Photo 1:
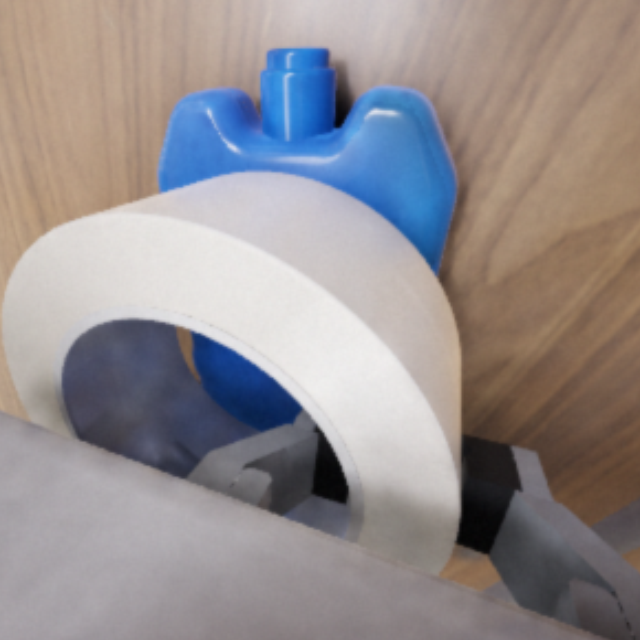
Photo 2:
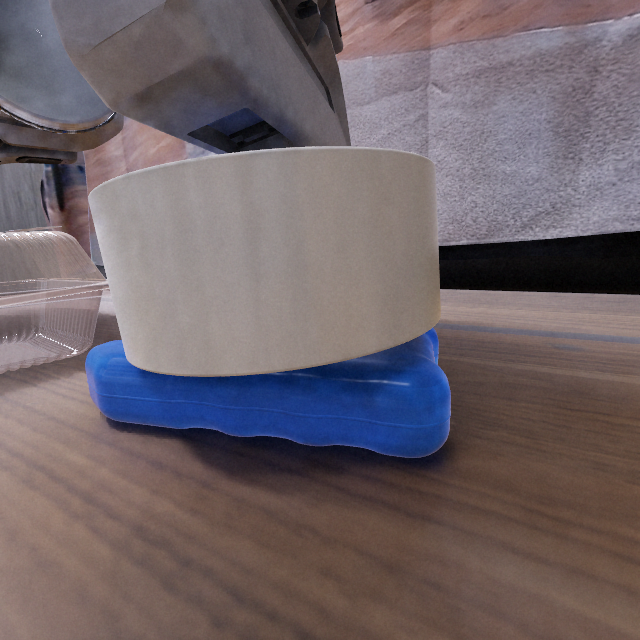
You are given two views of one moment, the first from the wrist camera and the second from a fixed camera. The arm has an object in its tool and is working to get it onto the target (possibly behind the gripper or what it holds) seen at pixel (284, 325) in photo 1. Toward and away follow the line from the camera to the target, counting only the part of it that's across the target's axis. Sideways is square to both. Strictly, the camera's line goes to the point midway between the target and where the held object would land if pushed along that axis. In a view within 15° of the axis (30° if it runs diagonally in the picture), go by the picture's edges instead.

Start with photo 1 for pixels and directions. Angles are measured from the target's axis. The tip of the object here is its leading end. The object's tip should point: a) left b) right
a
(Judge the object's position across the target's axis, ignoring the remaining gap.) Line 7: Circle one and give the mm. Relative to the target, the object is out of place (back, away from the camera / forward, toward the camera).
Back, away from the camera, 9.4 mm
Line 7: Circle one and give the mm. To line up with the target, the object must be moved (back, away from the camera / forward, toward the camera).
Forward, toward the camera, 9.4 mm
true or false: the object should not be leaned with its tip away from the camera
true
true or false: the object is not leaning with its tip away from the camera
false
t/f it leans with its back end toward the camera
true
